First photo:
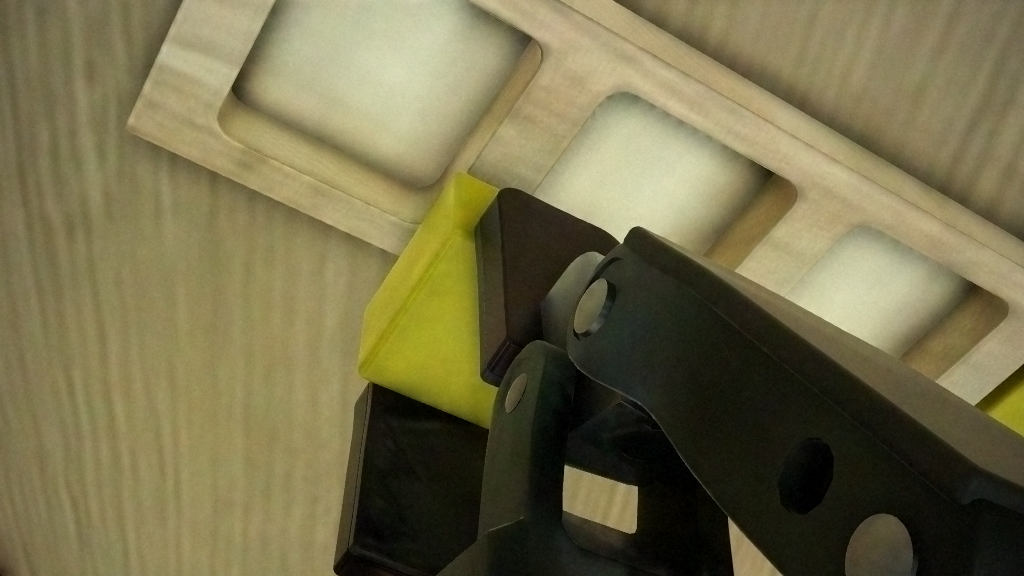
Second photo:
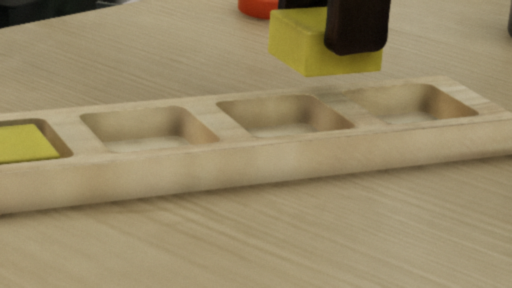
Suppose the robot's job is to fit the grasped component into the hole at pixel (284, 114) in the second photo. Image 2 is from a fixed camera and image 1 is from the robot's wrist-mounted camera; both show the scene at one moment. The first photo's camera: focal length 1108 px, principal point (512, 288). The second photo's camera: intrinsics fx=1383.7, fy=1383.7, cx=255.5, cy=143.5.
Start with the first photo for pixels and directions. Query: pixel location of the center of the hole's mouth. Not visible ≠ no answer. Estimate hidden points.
(643, 225)

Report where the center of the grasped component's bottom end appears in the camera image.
(493, 280)

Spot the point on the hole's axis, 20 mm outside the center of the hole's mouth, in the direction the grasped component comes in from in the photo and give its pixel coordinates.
(659, 298)

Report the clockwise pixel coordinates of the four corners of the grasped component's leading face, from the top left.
(457, 166), (628, 249), (524, 378), (363, 309)

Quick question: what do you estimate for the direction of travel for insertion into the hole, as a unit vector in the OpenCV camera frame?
[-0.03, -0.61, 0.79]

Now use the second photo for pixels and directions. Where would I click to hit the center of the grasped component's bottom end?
(323, 62)

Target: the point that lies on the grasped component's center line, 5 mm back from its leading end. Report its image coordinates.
(324, 49)

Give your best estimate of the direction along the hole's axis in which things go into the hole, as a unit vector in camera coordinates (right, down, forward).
[-0.05, 0.94, 0.34]

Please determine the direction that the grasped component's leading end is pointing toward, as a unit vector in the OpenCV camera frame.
[-0.06, 0.94, 0.34]

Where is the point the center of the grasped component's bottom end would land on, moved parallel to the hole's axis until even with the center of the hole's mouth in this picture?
(321, 96)

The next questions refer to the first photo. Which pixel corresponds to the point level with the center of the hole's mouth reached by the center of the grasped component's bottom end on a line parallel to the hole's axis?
(492, 233)

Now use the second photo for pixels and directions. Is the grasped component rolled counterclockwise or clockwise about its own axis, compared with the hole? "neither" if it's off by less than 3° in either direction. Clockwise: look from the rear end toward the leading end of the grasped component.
neither

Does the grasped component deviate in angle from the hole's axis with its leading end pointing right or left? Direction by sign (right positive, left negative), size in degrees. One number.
0

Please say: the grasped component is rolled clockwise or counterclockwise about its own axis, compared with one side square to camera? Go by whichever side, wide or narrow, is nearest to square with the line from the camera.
counterclockwise

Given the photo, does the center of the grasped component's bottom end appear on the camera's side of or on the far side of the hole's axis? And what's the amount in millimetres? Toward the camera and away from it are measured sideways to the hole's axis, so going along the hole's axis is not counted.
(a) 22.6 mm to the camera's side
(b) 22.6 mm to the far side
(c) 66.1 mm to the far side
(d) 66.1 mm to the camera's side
b

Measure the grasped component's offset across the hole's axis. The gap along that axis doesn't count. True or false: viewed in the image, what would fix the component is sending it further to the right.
False

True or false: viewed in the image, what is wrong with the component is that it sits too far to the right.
True
